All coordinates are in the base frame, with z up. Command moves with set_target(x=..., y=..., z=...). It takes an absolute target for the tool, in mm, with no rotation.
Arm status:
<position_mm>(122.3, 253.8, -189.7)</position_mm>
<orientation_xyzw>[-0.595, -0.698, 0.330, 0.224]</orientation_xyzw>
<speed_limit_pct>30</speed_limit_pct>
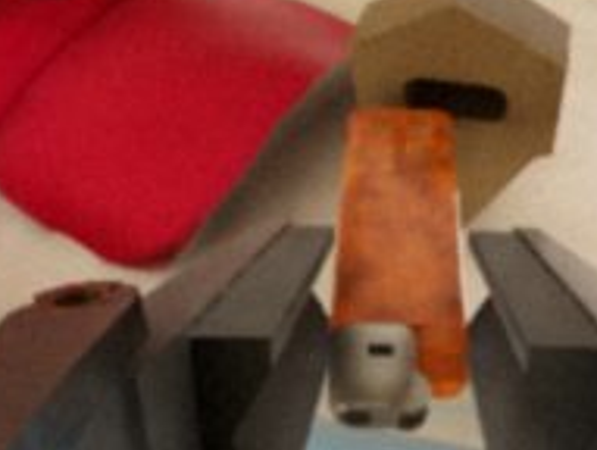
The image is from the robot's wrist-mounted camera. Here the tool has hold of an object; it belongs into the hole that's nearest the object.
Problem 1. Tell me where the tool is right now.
(122.3, 253.8, -189.7)

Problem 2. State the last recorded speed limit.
30%

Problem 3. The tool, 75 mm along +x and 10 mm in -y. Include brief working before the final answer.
Now at (122.3, 253.8, -189.7)
Move by (75.0, -10.0, 0.0)
x: 122.3 + 75.0 = 197.3
y: 253.8 - 10.0 = 243.8
z: -189.7 + 0.0 = -189.7
Answer: set_target(x=197.3, y=243.8, z=-189.7)
